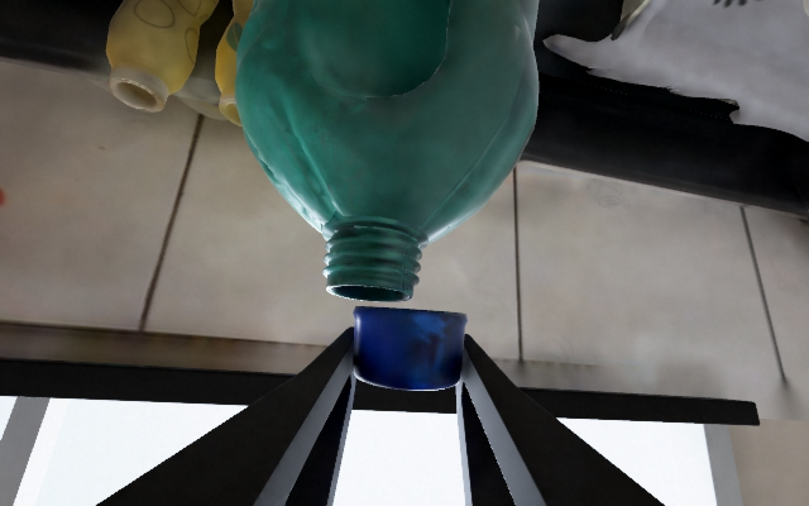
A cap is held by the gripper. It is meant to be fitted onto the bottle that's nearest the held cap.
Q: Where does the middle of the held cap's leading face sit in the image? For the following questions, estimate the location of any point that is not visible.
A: (410, 309)
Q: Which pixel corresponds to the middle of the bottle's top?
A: (369, 294)
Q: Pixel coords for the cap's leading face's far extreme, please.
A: (407, 308)
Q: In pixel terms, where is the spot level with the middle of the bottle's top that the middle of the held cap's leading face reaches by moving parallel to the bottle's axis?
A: (411, 297)
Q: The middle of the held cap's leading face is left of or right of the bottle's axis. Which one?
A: Right
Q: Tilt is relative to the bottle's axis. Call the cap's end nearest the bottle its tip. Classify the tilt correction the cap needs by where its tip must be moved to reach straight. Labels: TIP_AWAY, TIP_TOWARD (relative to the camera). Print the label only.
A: TIP_AWAY
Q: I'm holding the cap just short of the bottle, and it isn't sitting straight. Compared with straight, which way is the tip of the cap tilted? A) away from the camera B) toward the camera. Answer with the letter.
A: B
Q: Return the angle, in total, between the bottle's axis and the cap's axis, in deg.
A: 9
